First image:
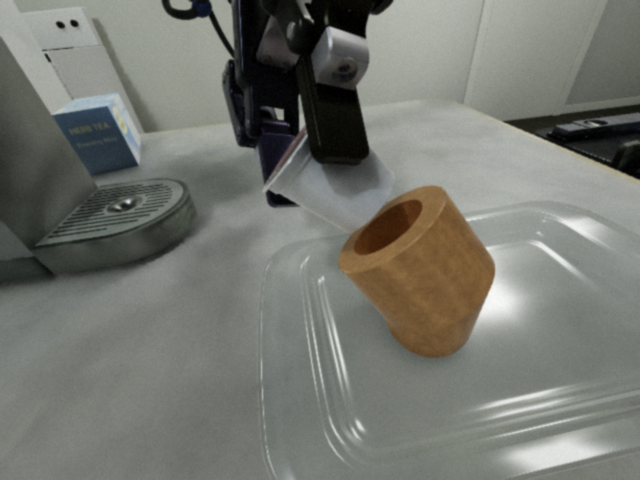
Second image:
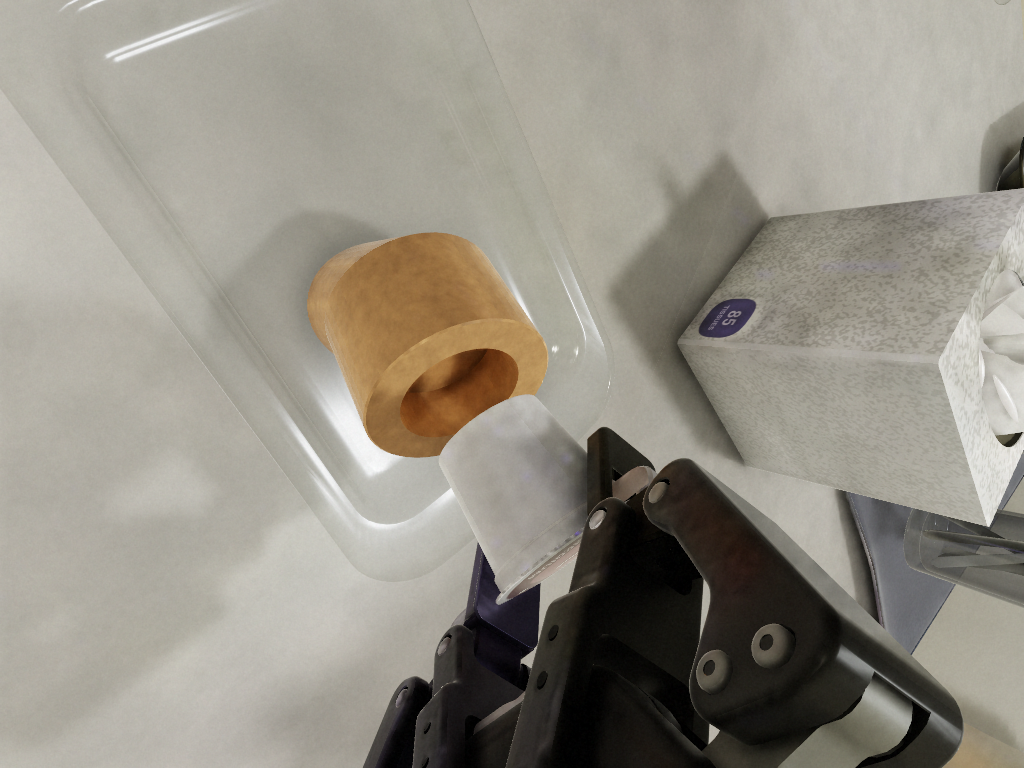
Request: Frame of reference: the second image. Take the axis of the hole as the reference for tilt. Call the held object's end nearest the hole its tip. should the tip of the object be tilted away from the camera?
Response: yes
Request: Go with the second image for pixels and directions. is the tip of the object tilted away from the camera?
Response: no
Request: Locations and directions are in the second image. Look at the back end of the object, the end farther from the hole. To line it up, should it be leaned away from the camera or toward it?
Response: Toward it
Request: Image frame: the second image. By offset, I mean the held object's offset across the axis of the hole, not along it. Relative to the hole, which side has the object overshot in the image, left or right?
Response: Right
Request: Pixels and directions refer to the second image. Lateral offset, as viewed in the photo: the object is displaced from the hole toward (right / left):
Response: Right
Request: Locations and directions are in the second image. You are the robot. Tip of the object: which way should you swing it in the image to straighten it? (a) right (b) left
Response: a
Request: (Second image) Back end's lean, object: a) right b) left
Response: a
